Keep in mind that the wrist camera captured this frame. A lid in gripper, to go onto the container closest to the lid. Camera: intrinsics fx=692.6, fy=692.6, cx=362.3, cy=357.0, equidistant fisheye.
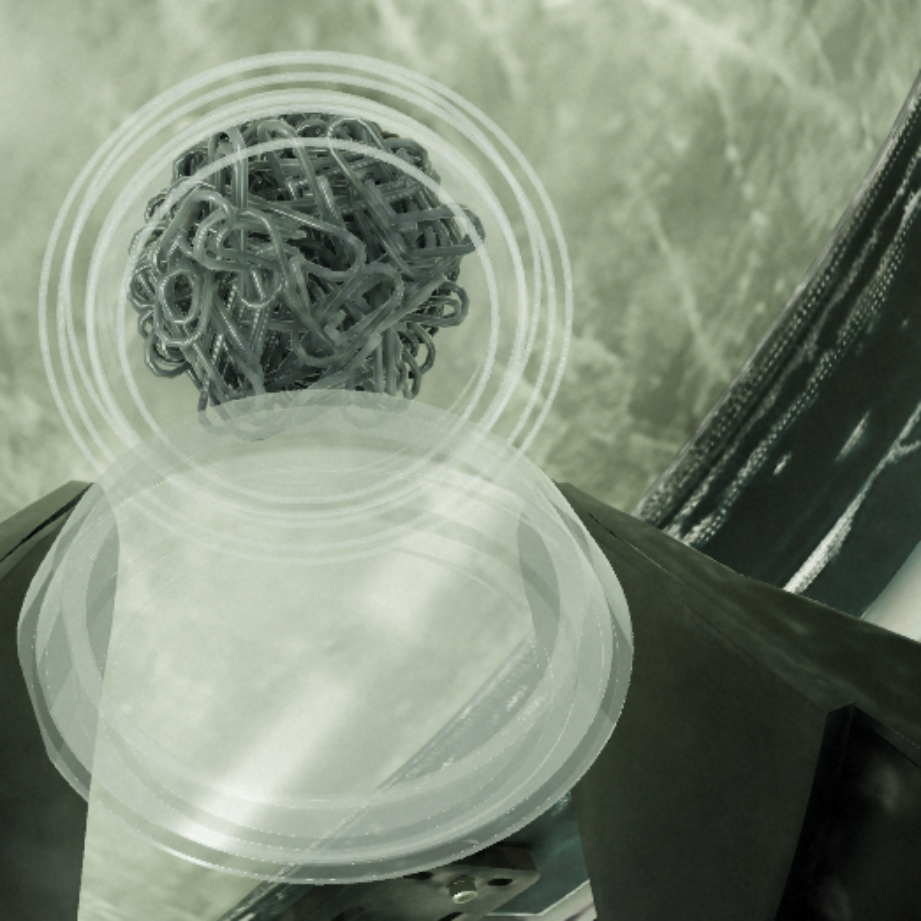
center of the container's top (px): (310, 338)
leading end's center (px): (324, 650)
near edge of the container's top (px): (287, 102)
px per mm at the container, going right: 9.5
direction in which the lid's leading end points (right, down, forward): [-0.07, -0.28, 0.96]
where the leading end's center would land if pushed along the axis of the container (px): (314, 563)
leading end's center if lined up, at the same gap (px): (320, 397)
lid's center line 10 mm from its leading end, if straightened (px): (333, 721)
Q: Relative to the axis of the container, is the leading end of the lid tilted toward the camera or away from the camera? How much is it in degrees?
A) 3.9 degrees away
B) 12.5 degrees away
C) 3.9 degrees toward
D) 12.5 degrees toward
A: A
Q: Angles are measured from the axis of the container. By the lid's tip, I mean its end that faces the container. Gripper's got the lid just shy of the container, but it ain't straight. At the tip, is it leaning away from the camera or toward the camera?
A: Away
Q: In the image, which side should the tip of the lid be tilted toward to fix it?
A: Left
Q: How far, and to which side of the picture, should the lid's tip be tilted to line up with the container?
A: 2.9° to the left
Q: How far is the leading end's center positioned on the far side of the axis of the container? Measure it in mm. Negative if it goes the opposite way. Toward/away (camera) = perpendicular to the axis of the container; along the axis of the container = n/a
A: 29.0
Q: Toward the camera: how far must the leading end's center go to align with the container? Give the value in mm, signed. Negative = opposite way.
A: 29.0
